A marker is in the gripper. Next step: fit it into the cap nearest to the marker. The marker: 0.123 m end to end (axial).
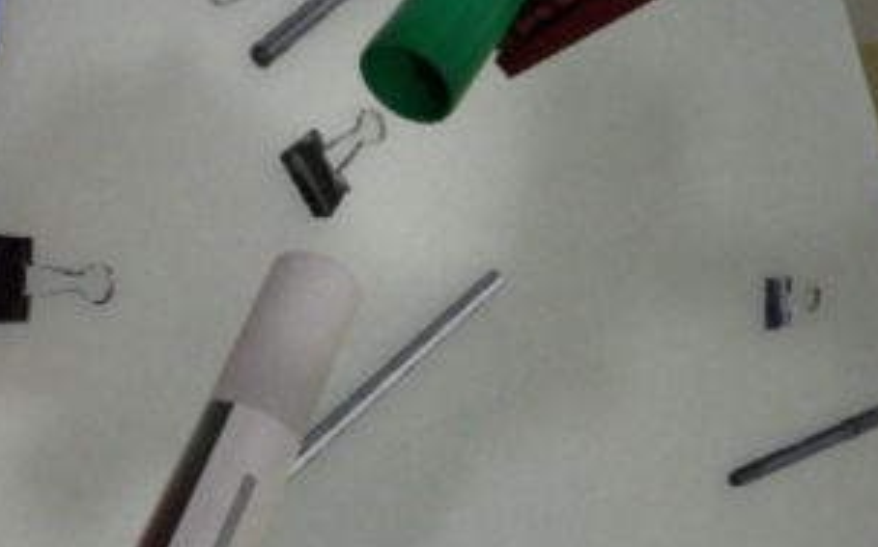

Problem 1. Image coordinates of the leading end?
[318, 276]

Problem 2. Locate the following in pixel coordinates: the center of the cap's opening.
[406, 83]

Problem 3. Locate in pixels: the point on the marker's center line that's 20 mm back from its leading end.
[263, 401]

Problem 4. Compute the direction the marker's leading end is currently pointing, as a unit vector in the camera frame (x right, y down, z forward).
[0.37, -0.81, 0.47]

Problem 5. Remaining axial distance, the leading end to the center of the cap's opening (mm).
31.0 mm

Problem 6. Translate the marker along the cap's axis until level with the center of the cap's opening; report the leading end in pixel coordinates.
[424, 124]

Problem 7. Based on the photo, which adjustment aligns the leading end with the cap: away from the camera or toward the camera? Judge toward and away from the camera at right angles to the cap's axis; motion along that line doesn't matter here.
Toward

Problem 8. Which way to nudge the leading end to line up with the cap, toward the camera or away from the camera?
Toward

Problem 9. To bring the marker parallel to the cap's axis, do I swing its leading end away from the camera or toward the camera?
Toward

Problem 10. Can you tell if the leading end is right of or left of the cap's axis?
Right

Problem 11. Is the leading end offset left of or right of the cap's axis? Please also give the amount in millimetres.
5.6 mm right

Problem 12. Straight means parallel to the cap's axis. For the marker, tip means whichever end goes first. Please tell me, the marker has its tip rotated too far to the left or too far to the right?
Too far to the left.

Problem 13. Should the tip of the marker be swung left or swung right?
It should be swung right.
